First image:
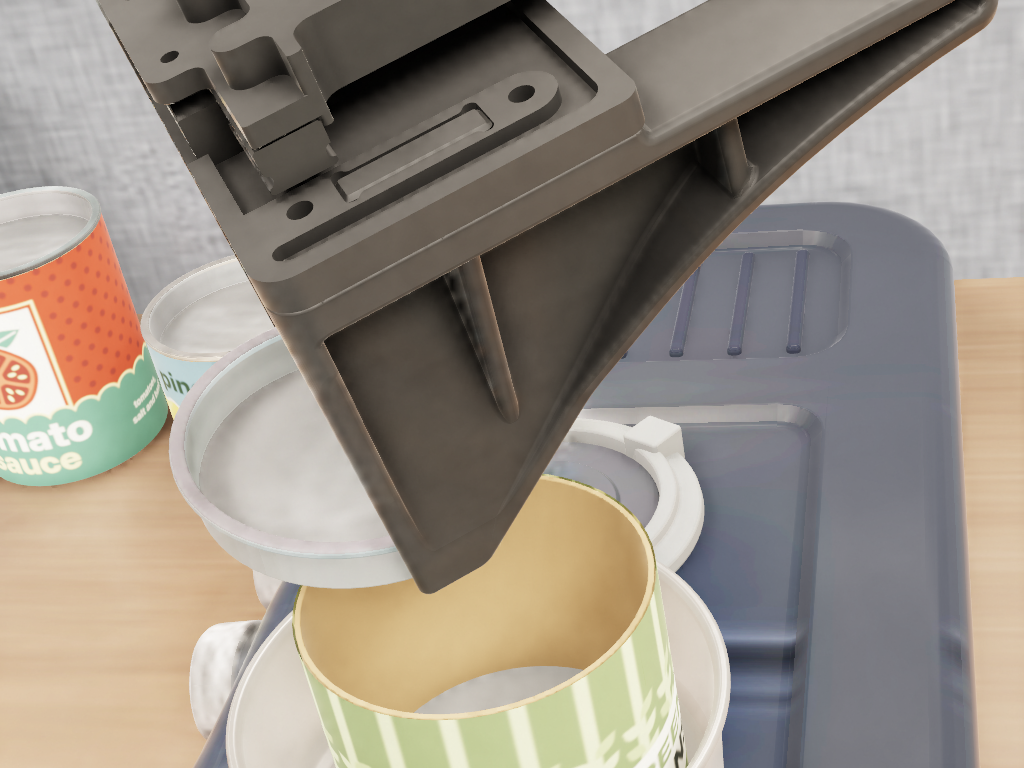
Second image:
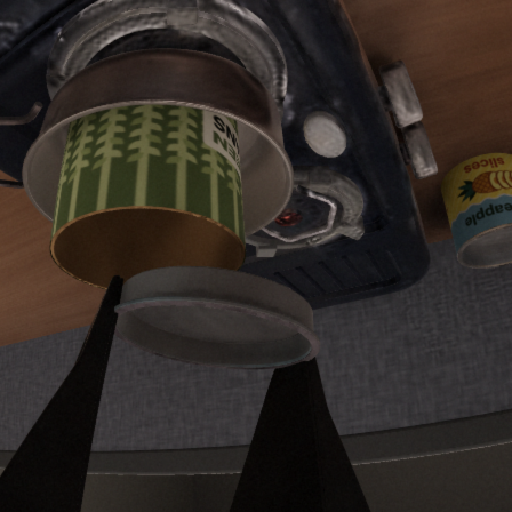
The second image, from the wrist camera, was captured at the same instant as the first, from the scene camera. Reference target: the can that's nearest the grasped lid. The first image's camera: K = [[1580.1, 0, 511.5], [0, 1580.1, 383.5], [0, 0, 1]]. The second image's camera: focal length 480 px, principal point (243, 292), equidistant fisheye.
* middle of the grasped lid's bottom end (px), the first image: (365, 465)
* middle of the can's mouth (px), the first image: (472, 584)
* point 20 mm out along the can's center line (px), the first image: (450, 492)
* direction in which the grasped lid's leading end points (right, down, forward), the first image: [0.06, 0.77, 0.64]
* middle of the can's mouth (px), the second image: (147, 258)
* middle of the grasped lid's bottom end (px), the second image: (216, 308)
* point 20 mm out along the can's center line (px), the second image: (145, 317)
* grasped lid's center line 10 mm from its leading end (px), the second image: (212, 339)
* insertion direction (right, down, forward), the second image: [-0.04, -0.93, 0.37]
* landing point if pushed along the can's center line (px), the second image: (215, 256)
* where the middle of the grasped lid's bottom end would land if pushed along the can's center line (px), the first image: (386, 543)
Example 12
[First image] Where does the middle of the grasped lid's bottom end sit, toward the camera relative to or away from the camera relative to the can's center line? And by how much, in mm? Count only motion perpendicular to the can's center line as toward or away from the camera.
17.5 mm away
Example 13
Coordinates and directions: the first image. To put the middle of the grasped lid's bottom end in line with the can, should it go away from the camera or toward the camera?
toward
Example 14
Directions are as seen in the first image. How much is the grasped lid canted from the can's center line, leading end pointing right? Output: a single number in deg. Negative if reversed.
-4.6
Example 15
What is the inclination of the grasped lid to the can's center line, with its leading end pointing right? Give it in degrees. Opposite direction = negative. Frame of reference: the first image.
-4.6
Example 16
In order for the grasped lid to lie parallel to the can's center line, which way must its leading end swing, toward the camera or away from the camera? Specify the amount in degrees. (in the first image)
7.4° toward
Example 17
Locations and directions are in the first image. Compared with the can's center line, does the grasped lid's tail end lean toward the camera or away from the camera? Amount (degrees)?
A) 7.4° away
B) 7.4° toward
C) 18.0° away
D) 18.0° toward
B
